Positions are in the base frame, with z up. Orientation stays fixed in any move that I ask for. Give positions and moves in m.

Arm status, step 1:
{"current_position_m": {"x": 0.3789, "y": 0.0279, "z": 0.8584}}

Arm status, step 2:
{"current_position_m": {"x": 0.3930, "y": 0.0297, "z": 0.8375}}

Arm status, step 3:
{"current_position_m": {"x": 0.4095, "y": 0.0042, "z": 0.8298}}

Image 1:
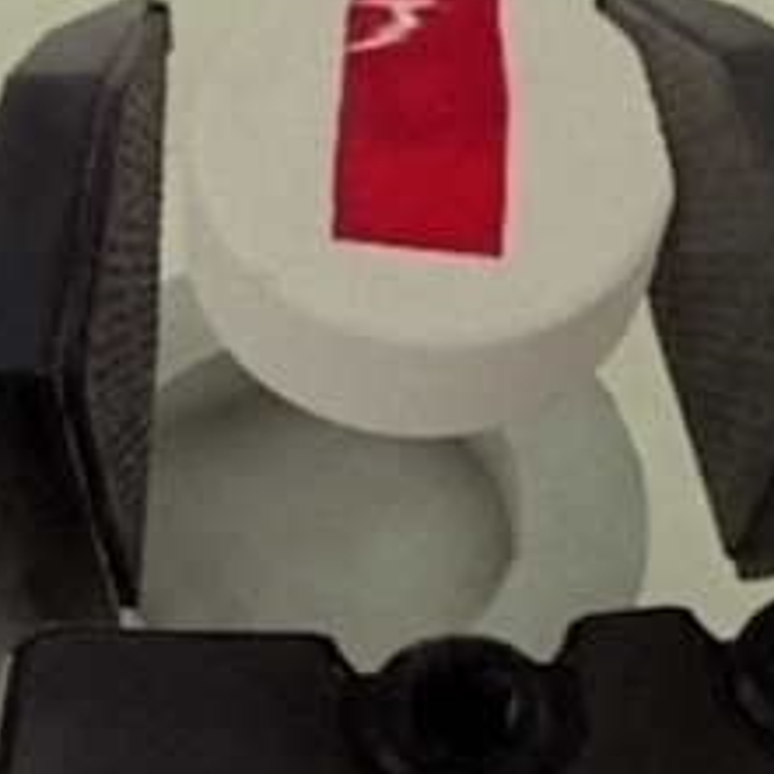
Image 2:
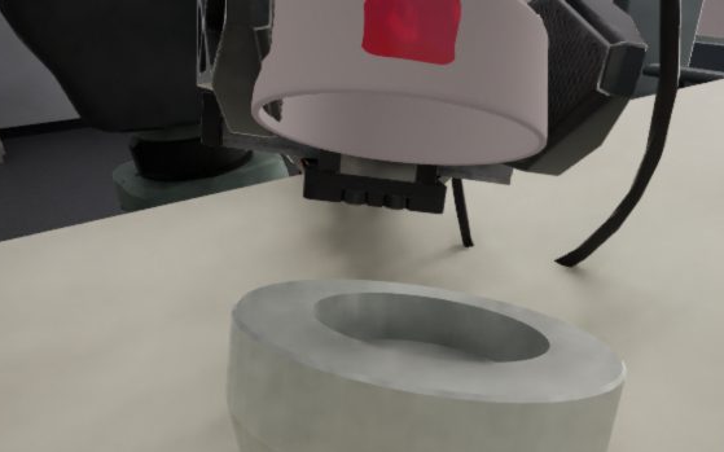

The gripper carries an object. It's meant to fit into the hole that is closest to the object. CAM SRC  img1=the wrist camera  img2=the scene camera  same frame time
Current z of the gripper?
0.8298
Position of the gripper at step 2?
{"x": 0.3930, "y": 0.0297, "z": 0.8375}
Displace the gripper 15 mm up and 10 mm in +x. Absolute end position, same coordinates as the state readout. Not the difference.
{"x": 0.4195, "y": 0.0042, "z": 0.8448}
